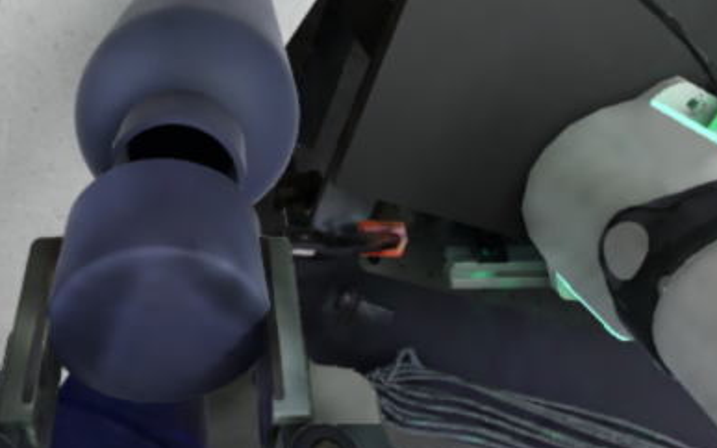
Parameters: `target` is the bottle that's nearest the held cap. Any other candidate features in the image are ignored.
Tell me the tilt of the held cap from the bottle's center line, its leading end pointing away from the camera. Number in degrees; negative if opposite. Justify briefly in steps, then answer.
If it were straight, the held cap would be seen about 31° from end-on
It's seen about 42° from end-on
Its back end leans 42 - 31 = 11° further from the camera, so its leading end points nearer to the camera
Final answer: -11

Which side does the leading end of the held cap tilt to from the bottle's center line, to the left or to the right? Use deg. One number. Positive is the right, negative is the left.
-6

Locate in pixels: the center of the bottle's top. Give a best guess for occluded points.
(175,182)

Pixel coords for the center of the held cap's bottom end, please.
(164,234)

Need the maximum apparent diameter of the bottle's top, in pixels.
144 px

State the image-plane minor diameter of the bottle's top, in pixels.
127 px

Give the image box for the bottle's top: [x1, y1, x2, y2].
[103, 116, 245, 244]

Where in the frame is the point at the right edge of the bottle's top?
(245,195)

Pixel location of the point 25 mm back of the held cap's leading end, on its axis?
(159,324)

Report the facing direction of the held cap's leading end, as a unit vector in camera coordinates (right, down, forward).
[-0.06, -0.52, 0.85]

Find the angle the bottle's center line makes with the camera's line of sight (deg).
27°

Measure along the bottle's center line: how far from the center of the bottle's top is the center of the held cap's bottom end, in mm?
24.9 mm

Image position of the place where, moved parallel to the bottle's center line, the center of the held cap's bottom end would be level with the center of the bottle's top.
(173,183)

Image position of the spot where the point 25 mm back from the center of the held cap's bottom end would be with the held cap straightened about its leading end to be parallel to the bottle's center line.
(150,304)
